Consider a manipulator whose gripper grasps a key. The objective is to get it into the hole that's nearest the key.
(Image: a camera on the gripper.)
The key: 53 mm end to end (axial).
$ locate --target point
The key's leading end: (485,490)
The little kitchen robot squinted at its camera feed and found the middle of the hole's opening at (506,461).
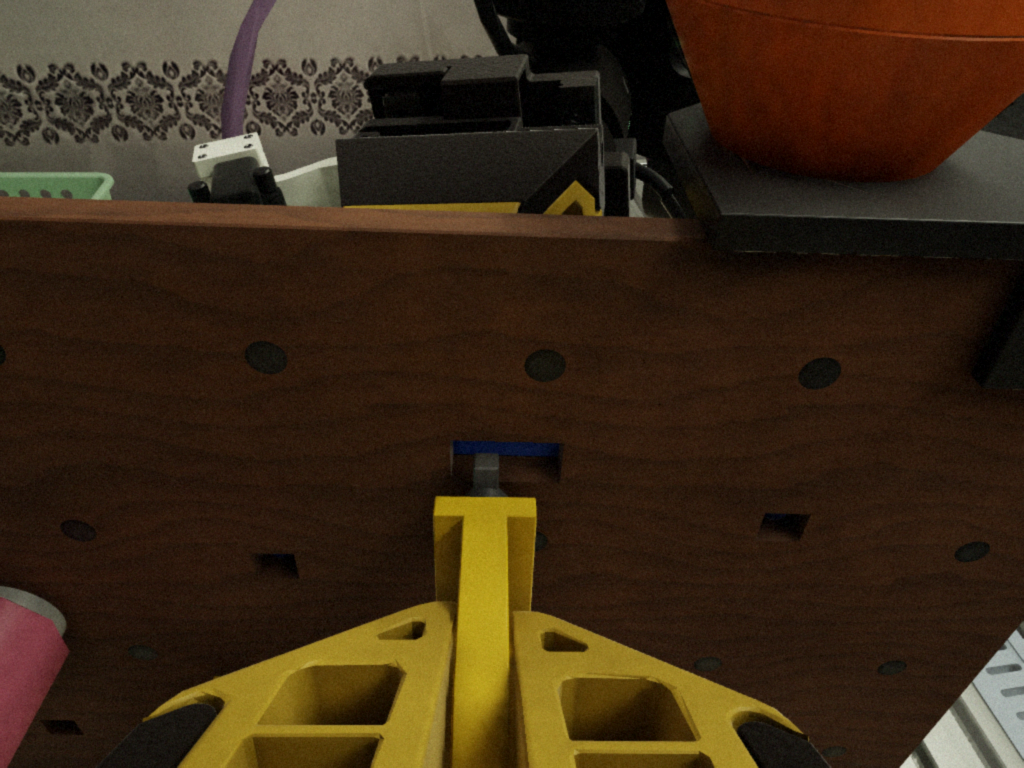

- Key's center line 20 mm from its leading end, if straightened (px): (481,594)
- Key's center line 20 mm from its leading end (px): (483,584)
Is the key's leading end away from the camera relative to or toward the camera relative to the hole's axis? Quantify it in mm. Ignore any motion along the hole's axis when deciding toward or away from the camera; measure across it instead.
Away, 5.3 mm
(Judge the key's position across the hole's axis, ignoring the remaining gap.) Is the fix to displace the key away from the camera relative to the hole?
No
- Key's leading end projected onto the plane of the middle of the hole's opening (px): (486,483)
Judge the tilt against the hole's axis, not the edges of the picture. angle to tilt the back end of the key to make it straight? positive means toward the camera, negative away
-6.7°
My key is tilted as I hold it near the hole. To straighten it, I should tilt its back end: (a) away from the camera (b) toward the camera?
a
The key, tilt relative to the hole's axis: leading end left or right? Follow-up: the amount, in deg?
Left, 0.8 degrees
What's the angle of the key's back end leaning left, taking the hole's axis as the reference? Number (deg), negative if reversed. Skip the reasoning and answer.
-0.8
